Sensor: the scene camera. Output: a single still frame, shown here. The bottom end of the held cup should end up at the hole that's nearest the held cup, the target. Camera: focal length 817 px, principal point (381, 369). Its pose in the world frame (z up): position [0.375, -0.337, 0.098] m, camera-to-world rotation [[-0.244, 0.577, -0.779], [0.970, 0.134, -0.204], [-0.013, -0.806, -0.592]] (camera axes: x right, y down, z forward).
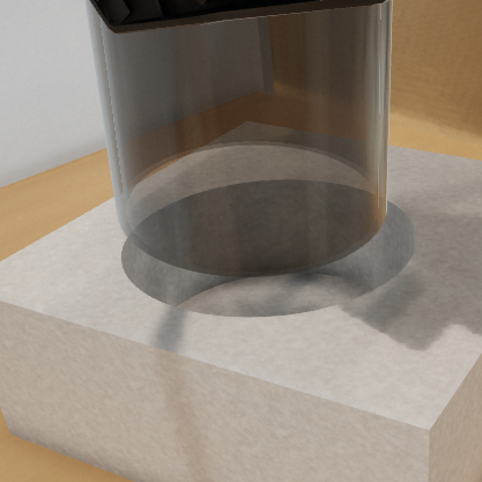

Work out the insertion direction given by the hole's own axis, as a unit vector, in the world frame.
[0.00, 0.00, -1.00]

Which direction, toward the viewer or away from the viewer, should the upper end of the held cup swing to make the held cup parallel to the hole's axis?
Away

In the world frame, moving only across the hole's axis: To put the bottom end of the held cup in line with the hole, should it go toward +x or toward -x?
+x

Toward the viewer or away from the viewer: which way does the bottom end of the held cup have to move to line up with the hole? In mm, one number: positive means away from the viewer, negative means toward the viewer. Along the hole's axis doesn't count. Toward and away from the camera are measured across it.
-14

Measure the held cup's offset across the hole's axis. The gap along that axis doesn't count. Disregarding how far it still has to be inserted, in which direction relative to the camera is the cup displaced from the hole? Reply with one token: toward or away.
away

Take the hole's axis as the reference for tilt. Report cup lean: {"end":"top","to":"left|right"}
{"end":"top","to":"right"}

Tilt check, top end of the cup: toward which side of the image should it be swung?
Left

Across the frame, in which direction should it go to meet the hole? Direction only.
right

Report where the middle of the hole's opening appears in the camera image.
(271, 238)

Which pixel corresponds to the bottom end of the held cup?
(254, 201)

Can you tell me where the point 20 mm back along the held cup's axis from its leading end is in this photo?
(250, 132)

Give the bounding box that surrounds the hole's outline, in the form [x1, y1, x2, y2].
[121, 179, 416, 317]

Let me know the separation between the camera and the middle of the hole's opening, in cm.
21.9 cm

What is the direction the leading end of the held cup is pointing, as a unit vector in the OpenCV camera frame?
[-0.05, 0.75, 0.66]

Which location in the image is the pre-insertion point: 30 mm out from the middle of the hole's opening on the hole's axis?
(259, 126)

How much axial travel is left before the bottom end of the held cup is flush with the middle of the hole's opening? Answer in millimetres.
4 mm

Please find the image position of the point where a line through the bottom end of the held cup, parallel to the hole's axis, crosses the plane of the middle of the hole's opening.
(256, 215)

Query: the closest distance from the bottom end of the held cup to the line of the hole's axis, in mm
15 mm

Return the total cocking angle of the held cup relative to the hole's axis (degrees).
6 degrees
